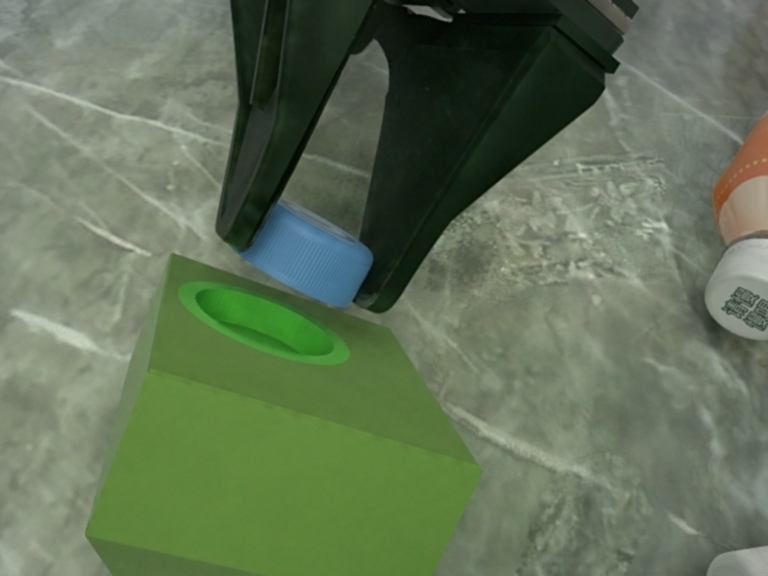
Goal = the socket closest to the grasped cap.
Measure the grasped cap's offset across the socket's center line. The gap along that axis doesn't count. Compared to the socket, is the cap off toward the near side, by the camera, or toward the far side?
Toward the far side, 6.5 mm.

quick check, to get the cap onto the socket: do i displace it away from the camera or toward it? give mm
toward the camera, 6.5 mm

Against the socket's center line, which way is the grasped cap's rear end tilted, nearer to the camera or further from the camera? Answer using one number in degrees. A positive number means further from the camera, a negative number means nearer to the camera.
3

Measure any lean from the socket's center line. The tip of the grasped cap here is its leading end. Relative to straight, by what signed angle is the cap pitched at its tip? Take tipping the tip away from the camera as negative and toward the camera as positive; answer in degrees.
+3°

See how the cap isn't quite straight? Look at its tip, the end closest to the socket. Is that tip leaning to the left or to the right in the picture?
Left
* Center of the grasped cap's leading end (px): (288, 272)
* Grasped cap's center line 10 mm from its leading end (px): (309, 235)
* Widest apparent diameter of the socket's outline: 148 px
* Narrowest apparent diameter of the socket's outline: 43 px
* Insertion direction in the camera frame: [-0.40, 0.90, 0.19]
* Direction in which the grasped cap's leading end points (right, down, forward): [-0.50, 0.86, 0.12]
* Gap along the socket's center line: 11.4 mm
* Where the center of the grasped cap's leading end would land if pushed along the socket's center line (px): (271, 314)
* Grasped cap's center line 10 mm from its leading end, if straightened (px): (304, 233)
